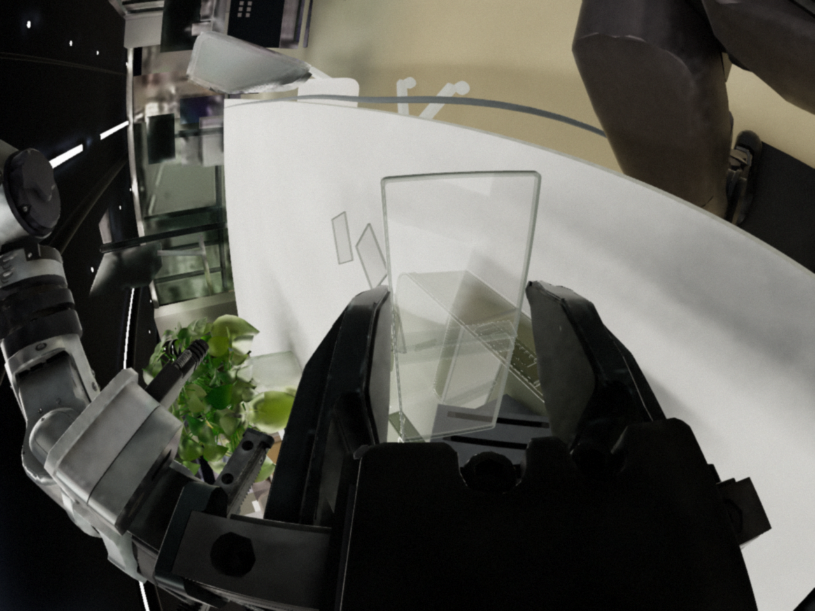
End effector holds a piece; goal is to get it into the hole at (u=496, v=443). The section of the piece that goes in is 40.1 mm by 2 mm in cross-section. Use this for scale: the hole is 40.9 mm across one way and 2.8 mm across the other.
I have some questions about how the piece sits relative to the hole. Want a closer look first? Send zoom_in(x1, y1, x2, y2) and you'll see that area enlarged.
zoom_in(250, 50, 660, 460)
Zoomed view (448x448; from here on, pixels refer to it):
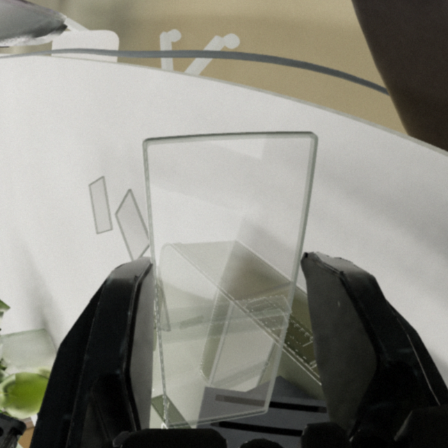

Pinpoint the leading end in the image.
(217, 419)

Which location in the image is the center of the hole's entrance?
(269, 430)

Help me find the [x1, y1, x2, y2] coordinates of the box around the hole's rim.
[218, 420, 318, 438]

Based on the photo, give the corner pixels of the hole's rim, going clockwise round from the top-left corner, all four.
(219, 420), (318, 432), (318, 438), (218, 426)

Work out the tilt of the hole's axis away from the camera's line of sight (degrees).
30.6

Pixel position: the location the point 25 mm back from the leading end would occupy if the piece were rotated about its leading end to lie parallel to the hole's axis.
(220, 382)

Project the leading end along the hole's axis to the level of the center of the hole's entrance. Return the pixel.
(216, 426)

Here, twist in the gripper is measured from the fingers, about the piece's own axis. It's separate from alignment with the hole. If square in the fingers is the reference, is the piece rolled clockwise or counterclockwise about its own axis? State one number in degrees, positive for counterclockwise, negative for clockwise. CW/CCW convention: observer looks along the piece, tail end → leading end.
9.9

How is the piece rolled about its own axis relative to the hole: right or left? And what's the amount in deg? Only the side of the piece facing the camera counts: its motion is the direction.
20.3 degrees right

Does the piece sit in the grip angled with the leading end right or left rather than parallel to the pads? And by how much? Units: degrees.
0.4 degrees left

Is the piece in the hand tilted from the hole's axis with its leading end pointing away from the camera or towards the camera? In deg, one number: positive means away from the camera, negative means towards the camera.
-1.4
